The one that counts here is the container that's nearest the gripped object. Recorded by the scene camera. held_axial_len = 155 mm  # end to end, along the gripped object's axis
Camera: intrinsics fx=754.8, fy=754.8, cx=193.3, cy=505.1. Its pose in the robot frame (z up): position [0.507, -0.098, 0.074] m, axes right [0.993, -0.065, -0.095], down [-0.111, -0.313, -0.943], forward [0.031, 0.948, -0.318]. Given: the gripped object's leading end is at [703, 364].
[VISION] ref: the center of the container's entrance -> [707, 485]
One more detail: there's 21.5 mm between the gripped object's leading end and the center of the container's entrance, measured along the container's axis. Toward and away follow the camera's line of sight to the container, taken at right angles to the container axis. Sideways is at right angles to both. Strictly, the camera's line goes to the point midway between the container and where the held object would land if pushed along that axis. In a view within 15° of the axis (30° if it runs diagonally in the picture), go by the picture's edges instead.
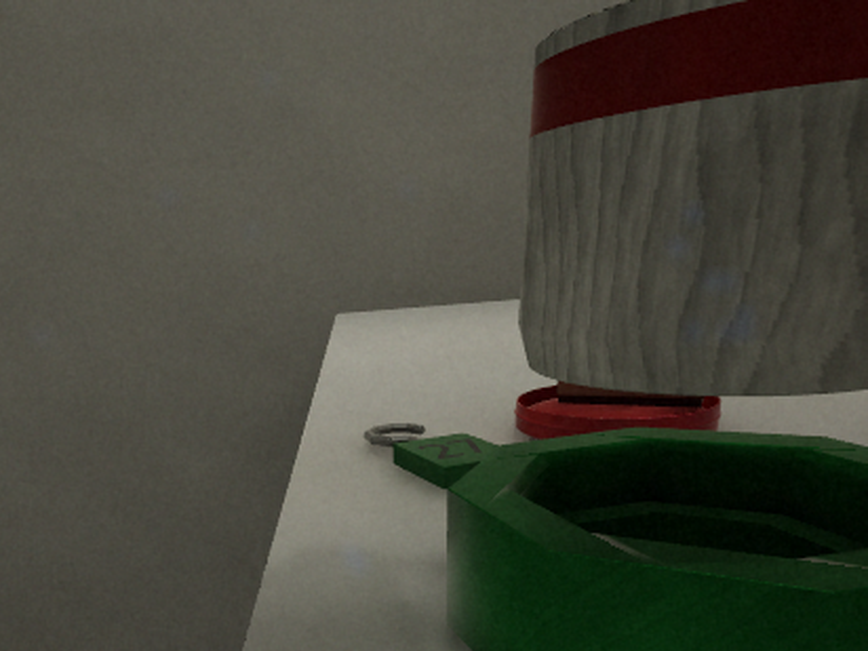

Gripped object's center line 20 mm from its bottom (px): [723, 223]
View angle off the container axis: 73°
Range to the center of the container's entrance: 15.3 cm
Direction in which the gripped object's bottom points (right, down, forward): [0.08, 0.94, 0.33]
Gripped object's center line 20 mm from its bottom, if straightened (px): [719, 224]
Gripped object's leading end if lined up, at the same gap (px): [724, 355]
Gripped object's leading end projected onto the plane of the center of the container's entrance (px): [687, 498]
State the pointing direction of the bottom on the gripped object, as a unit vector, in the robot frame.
[-0.02, 0.01, -1.00]
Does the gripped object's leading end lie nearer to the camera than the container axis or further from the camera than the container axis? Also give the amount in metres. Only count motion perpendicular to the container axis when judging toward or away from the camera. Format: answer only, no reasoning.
Nearer, 0.0081 m
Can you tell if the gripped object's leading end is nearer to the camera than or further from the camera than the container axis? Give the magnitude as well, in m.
Nearer, 0.0081 m
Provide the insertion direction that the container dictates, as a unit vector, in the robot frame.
[0.00, 0.00, -1.00]
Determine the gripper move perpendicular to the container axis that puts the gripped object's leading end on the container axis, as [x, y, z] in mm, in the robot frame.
[7.0, 4.9, 0.0]
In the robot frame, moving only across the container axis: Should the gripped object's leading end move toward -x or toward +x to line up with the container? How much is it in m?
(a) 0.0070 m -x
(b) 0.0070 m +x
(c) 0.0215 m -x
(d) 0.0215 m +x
b
